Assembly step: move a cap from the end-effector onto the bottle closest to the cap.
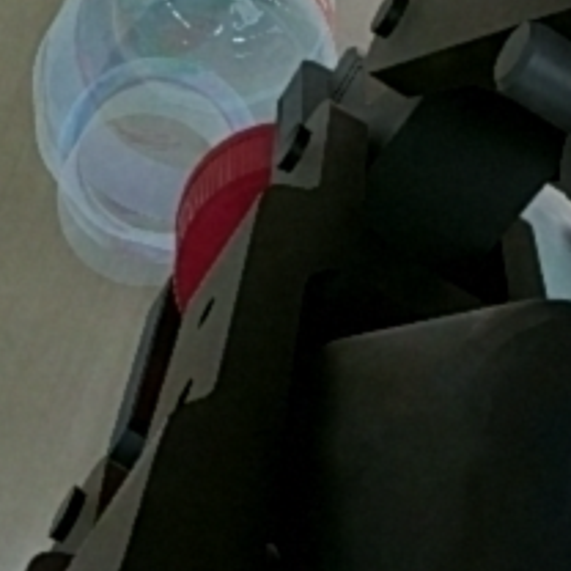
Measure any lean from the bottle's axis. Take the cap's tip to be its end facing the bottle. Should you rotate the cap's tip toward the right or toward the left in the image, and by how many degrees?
Toward the right, 4.5°
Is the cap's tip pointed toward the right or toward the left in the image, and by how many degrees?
Toward the left, 4.5°
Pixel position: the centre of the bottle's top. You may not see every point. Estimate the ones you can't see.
[158, 161]
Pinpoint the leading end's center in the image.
[281, 224]
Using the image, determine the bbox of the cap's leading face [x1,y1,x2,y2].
[176, 121, 386, 326]
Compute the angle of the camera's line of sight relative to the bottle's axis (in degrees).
21.7°
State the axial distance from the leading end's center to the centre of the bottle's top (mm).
20.6 mm
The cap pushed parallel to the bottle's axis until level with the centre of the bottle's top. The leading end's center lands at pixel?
[285, 168]
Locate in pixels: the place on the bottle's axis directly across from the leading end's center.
[137, 217]
